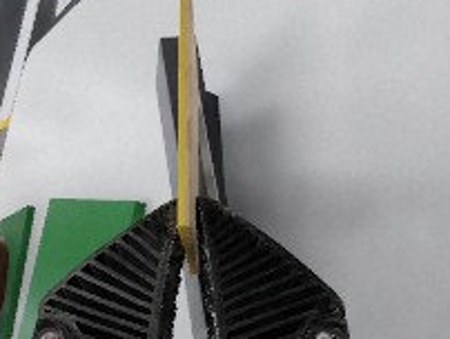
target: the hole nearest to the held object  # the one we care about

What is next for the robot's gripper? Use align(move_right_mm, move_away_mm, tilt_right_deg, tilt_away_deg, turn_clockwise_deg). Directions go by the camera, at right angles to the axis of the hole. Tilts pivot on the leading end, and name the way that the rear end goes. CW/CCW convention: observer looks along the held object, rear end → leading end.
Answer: align(3.9, 1.9, 9, 5, -9)
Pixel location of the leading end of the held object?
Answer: (194, 171)
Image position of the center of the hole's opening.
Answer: (204, 175)
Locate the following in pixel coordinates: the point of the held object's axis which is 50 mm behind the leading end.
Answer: (184, 89)
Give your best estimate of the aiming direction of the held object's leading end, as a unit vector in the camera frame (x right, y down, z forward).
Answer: [0.08, 0.33, 0.94]
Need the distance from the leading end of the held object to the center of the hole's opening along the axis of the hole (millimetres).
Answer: 4 mm
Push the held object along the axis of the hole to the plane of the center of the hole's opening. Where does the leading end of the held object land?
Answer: (192, 176)
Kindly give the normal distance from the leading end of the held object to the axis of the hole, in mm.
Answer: 4 mm
